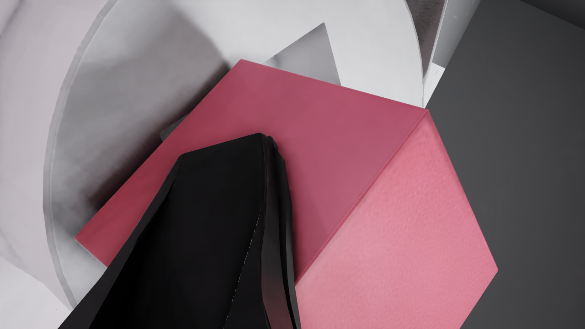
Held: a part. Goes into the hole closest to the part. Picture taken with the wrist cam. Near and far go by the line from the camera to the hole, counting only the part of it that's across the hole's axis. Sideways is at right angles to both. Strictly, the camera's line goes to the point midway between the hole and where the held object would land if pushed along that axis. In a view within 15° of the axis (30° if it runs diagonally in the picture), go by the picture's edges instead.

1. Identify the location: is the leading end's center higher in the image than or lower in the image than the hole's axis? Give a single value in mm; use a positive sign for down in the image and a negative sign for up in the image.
20.2

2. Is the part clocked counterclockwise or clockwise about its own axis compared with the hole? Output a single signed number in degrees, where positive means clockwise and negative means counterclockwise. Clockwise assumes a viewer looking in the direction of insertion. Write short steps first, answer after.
Across its leading end, its midline runs from (148, 300) to (291, 133)
Matched to the hole, that would run from (133, 283) to (300, 152)
So it's rolled about 14° counterclockwise
Final answer: -14

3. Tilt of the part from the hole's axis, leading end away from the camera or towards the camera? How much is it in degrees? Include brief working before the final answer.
Leading end at (223, 212)
50 mm back along its center line: (357, 286)
If it were straight, that would be at (359, 286)
The difference has a component of 2.0 px towards the camera
At about 2.64 px/mm, that's 2.0 / 2.64 = 0.8 mm
Its tail end leans asin(0.8 / 50) = 1° that way, so its leading end points away from the camera
Final answer: away, 1 degree

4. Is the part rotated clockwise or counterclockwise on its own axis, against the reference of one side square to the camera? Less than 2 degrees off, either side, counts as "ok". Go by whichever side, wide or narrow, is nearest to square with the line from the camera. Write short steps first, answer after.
Across its leading end, its midline runs from (148, 300) to (291, 133)
Square to the camera, that would run from (168, 311) to (277, 117)
So it's rolled about 15° clockwise
Final answer: clockwise

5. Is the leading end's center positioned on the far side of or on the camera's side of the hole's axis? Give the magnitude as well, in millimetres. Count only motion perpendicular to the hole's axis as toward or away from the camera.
camera's side, 18.0 mm

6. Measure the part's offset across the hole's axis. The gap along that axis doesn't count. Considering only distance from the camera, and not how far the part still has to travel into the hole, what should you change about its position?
Move it farther from the camera
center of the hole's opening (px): (279, 160)
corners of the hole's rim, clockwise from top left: (158, 133), (324, 21), (366, 180), (236, 295)
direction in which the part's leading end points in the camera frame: [-0.66, -0.27, 0.71]
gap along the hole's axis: 7.3 mm
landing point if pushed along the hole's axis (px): (208, 204)
